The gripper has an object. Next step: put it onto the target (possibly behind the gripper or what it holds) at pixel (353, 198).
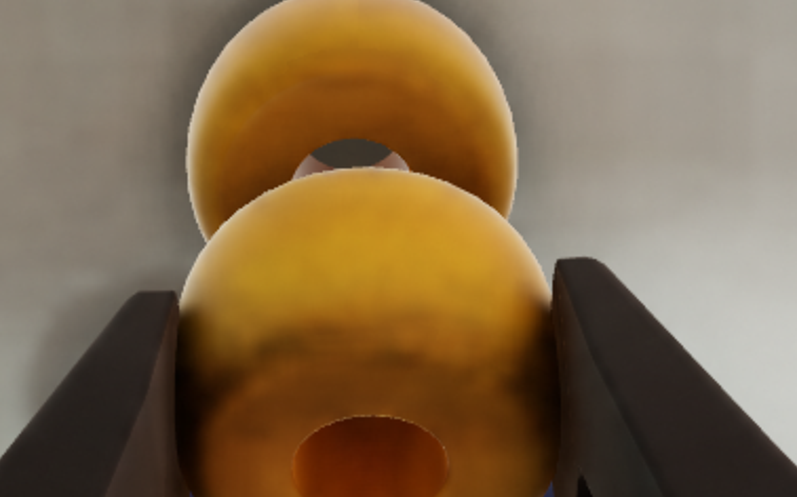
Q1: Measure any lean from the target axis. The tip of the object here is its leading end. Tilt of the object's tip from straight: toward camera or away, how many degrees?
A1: Toward, 14°
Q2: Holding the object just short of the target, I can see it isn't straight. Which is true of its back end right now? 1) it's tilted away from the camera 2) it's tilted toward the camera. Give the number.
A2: 1
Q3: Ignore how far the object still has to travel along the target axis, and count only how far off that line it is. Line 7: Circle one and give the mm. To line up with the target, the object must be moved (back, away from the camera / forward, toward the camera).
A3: Forward, toward the camera, 2.8 mm
